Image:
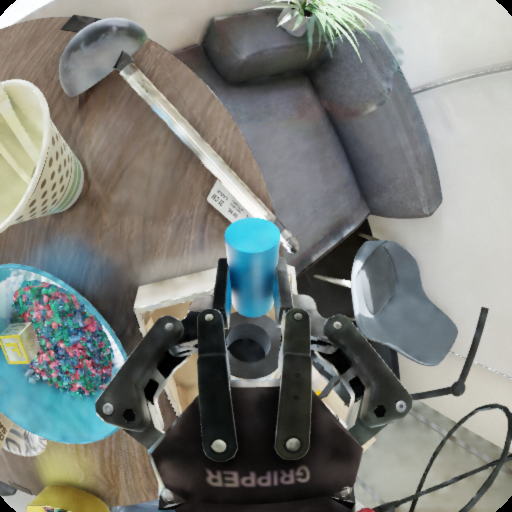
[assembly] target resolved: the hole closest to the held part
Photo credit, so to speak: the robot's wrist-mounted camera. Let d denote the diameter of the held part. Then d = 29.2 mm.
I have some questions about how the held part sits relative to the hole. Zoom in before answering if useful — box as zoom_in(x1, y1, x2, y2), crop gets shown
zoom_in(130, 170, 370, 410)
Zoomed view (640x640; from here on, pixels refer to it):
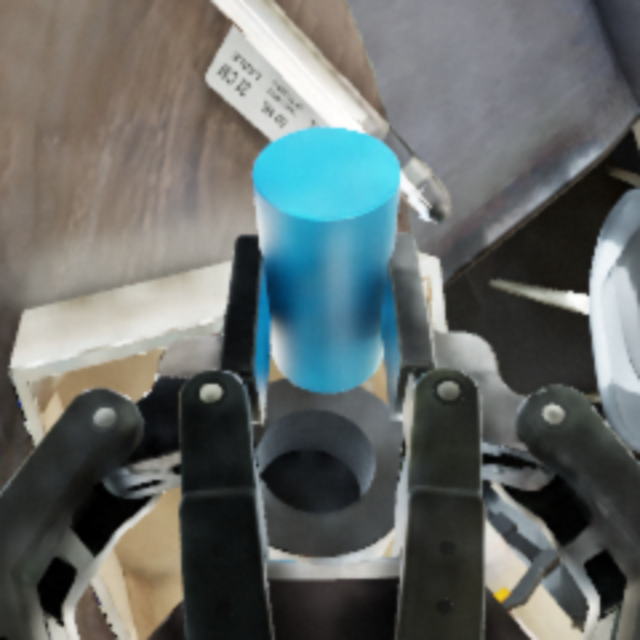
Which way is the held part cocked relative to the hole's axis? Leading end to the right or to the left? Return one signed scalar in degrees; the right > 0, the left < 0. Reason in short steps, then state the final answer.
Leading end at (328,347)
50 mm back along its center line: (327,204)
If it were straight, that would be at (354,203)
The difference has a component of 26.8 px to the left
At about 4.85 px/mm, that's 26.8 / 4.85 = 5.5 mm
Its rear end leans asin(5.5 / 50) = 6° that way, so its leading end points to the right
=> 6
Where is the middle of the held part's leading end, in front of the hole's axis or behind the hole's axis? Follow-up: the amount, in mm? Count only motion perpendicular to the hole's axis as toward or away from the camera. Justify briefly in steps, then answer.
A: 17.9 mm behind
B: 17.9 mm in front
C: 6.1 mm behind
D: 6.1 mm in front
Leading end at (328,347), hole at (316,459)
Gap along the axis ≈ 29.5 mm
Pushed straight in, it lands at (317,405)
Its miss has a component of 53.1 px away from the viewer
Scale that way ≈ 2.96 px/mm
Offset = 53.1 / 2.96 = 17.9 mm
=> A
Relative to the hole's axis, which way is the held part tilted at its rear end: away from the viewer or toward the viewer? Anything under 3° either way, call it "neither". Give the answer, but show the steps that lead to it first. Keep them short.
Leading end at (328,347)
50 mm back along its center line: (327,204)
If it were straight, that would be at (354,203)
The difference has a component of 5.4 px toward the viewer
At about 3.14 px/mm, that's 5.4 / 3.14 = 1.7 mm
Its rear end leans asin(1.7 / 50) = 2° that way, so its leading end points away from the viewer
=> neither
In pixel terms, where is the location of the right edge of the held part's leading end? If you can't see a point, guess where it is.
(383,354)
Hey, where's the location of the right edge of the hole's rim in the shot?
(374,470)
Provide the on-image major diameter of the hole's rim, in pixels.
118
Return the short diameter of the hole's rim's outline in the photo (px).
103
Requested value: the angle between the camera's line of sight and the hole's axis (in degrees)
27
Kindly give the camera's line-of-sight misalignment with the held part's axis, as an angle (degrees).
36
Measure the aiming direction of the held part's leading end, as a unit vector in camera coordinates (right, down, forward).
[0.00, 0.72, 0.69]
